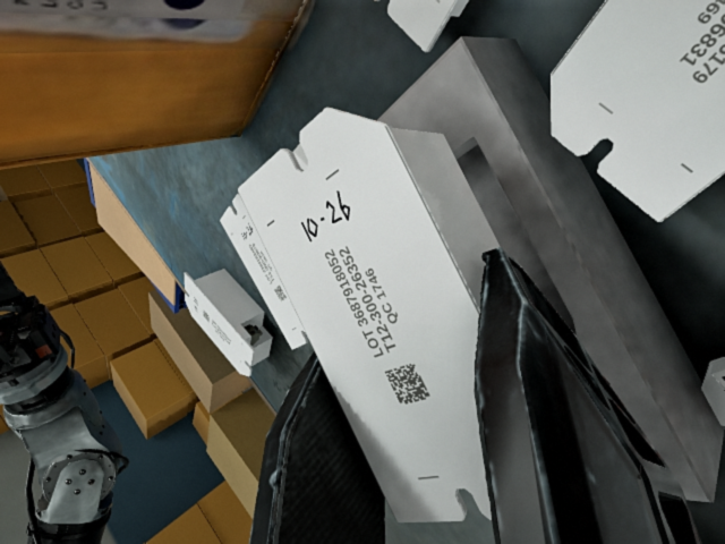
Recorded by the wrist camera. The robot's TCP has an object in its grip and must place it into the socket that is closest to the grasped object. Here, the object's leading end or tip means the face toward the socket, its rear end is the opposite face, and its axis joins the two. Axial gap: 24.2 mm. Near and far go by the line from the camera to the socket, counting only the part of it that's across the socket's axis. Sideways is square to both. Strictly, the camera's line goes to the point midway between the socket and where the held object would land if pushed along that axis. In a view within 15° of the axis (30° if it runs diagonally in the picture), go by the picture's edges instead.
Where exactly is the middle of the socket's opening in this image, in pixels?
(470, 277)
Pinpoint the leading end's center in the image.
(433, 291)
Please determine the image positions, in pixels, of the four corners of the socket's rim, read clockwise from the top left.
(372, 209), (473, 135), (598, 367), (467, 384)
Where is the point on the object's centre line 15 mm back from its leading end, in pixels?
(406, 309)
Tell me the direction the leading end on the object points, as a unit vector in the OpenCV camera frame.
[0.54, -0.23, 0.81]
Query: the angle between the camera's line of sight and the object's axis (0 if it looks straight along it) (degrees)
28
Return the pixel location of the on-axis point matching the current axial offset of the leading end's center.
(423, 311)
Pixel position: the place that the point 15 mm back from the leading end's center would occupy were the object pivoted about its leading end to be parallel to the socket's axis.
(396, 317)
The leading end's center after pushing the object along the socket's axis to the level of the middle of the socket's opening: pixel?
(480, 258)
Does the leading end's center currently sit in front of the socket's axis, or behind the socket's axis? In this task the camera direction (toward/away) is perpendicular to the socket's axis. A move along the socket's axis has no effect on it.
In front
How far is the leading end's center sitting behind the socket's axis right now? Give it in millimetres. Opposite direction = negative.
-7
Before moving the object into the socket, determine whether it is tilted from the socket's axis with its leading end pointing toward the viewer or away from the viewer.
Away
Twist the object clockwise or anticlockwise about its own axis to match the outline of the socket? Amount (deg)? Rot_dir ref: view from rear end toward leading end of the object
0 degrees
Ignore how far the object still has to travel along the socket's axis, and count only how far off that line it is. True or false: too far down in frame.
False
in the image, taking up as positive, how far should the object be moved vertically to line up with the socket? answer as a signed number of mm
-3 mm
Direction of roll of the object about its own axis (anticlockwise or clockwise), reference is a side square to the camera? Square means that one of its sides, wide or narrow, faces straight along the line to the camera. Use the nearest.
Clockwise
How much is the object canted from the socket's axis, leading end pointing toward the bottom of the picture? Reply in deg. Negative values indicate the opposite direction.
0
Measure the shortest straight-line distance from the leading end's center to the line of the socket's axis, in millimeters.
7
